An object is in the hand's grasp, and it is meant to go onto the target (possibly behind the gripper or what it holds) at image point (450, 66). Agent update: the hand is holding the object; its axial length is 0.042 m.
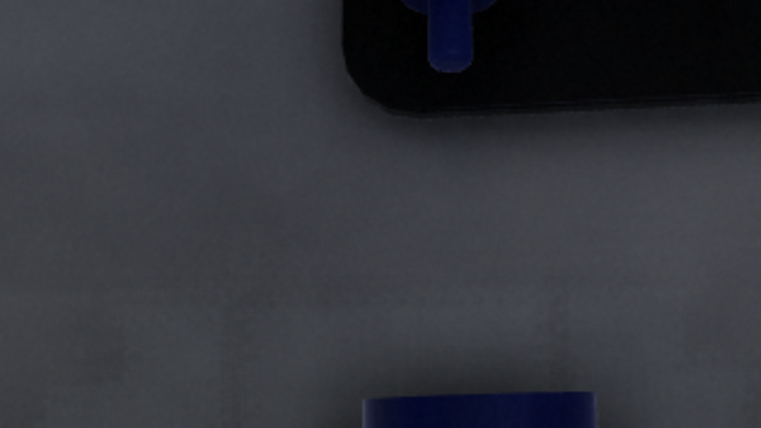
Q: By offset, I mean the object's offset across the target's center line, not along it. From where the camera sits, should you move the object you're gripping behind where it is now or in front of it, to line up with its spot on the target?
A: Behind
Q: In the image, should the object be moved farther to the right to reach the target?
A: No
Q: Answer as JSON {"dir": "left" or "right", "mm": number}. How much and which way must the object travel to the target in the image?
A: {"dir": "left", "mm": 1.5}
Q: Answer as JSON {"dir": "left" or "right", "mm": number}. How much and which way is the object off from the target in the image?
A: {"dir": "right", "mm": 1.5}
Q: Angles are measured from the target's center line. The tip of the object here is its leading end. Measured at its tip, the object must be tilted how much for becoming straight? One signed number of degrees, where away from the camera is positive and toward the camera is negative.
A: +6°
